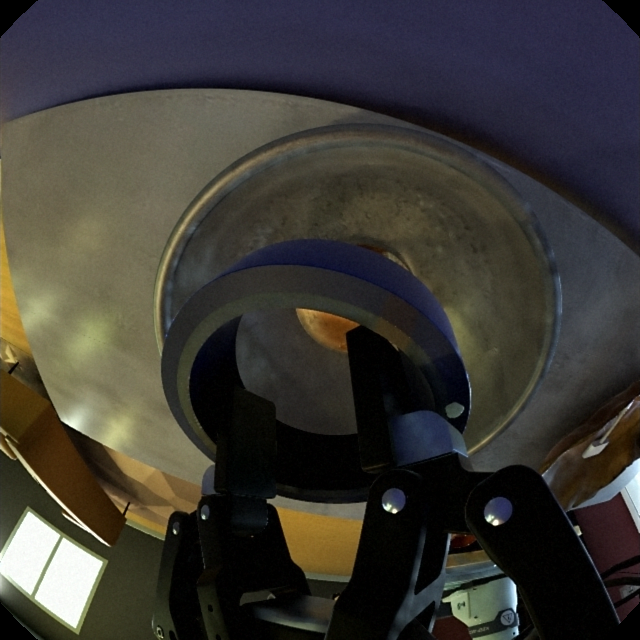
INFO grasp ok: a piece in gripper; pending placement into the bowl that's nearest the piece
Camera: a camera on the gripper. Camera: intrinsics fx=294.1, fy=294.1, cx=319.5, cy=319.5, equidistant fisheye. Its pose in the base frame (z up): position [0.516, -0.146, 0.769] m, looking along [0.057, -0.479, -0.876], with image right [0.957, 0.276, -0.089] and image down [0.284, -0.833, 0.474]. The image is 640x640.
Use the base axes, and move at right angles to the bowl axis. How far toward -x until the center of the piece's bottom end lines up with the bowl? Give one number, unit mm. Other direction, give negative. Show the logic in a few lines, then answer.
Move to the right ≈ 15.8 mm, along [0.96, 0.29, 0.00]
Move away from the viewer ≈ 14.6 mm, along [0.29, -0.96, 0.00]
x: 15.8 × 0.96 + 14.6 × 0.29 = 19.4 mm
Answer: -19.4
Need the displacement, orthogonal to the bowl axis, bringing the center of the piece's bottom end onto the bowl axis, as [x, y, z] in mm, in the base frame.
[19.4, -9.3, 0.0]
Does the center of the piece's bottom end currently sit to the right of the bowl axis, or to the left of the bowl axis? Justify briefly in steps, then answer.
Leading end at [320, 378], bowl at [361, 375]
Gap along the axis ≈ 20.7 mm
Pushed straight in, it lands at [325, 346]
Its miss has a component of 37.2 px to the left
Scale that way ≈ 2.35 px/mm
Offset = 37.2 / 2.35 = 15.8 mm
Answer: left
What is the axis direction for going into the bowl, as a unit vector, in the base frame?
[0.00, 0.00, -1.00]
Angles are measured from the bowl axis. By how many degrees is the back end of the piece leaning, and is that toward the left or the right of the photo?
4°, toward the left.
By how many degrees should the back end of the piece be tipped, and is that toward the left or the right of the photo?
4°, toward the right.
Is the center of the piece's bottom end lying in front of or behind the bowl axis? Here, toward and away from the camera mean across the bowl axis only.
in front
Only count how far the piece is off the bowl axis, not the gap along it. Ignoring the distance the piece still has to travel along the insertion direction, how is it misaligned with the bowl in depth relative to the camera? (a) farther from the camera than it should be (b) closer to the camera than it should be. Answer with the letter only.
b
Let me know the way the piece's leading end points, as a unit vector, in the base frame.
[0.07, -0.01, -1.00]
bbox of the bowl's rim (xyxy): [164, 141, 553, 483]
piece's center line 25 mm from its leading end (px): [308, 430]
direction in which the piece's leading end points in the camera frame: [0.15, -0.44, 0.88]
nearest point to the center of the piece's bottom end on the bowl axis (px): [362, 408]
